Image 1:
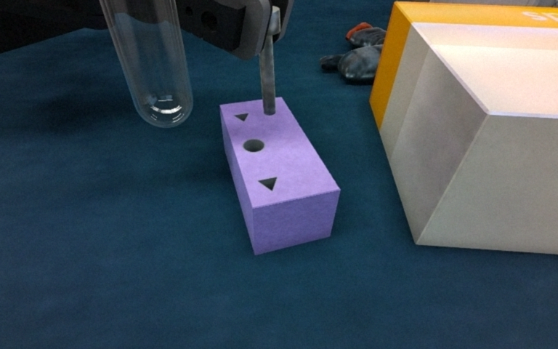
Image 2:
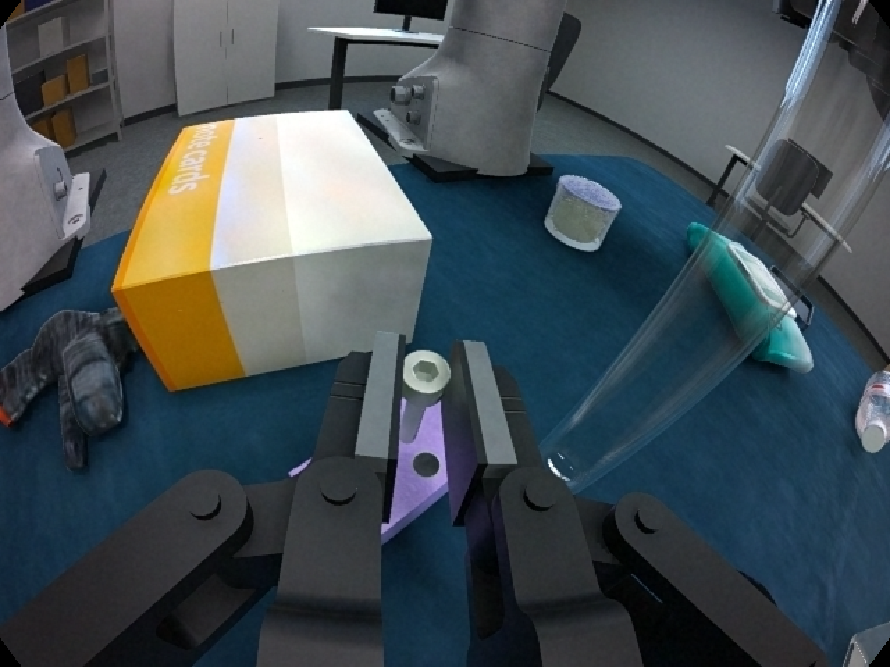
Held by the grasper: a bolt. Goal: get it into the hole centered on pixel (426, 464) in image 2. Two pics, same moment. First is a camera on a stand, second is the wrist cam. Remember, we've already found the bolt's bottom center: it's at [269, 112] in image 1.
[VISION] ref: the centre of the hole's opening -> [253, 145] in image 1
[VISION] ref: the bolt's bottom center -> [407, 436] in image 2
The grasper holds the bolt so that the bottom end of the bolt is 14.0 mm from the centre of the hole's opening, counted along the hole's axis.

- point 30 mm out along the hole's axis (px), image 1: [251, 85]
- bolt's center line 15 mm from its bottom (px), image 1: [267, 80]
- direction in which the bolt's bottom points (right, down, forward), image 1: [0.04, 0.76, 0.65]
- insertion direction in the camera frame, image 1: [-0.02, 0.74, 0.68]
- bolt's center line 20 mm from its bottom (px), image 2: [414, 410]
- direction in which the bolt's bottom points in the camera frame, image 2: [-0.19, 0.60, 0.78]
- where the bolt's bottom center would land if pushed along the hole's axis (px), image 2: [403, 452]
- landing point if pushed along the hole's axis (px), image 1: [269, 138]
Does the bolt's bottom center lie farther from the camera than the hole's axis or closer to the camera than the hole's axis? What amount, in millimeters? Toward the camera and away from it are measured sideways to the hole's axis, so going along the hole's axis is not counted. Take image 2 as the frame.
1.5 mm farther
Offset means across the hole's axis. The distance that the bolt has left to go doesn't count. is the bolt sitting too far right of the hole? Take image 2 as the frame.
no
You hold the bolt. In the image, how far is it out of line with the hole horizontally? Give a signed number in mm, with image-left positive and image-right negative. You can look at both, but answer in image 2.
+9.2 mm
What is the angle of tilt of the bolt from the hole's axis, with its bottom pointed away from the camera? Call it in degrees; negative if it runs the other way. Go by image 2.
+3.9
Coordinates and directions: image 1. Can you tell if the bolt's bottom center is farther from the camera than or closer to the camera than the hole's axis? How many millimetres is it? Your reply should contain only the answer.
5.5 mm farther
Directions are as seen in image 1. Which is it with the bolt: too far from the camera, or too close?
Too far from the camera, 5.5 mm.
